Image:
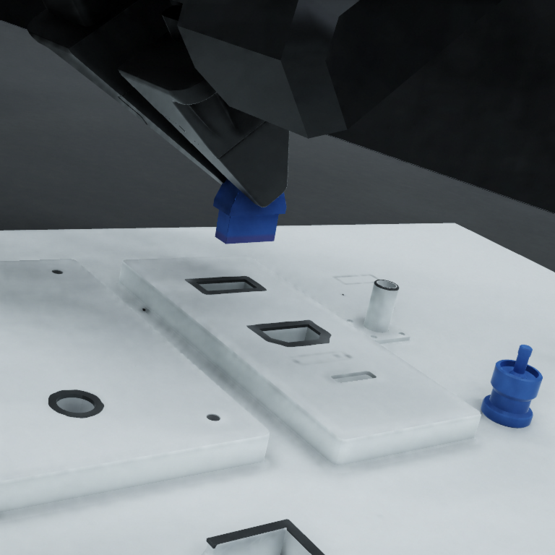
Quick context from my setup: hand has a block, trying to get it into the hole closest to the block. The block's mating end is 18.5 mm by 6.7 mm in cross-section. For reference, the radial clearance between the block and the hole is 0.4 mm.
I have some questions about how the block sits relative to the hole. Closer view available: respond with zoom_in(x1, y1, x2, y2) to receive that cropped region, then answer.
zoom_in(150, 170, 300, 320)
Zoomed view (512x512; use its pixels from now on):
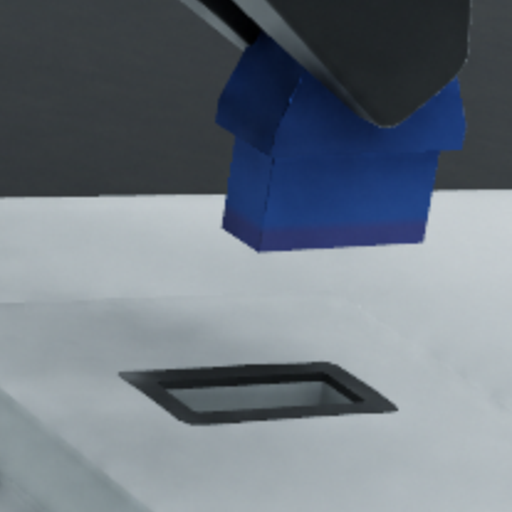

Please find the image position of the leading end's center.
(323, 235)

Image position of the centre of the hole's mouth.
(261, 392)

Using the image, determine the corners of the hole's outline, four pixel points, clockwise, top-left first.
(153, 381), (324, 372), (367, 402), (195, 412)

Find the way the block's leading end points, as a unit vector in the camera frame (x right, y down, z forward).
[-0.17, 0.92, 0.35]

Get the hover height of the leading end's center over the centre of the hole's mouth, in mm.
16.0

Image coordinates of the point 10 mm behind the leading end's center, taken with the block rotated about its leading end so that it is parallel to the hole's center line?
(344, 133)

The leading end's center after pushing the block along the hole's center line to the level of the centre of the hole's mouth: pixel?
(291, 394)

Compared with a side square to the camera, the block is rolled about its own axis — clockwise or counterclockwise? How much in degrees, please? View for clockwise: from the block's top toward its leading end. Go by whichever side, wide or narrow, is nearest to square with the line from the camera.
36° counterclockwise

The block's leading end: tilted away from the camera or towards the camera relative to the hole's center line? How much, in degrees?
1° away

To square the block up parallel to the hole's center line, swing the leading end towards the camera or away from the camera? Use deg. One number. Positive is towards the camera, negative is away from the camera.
1

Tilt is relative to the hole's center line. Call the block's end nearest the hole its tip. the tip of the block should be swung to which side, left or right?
left

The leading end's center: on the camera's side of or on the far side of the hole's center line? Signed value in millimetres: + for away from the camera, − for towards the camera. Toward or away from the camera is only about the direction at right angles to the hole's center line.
1.1
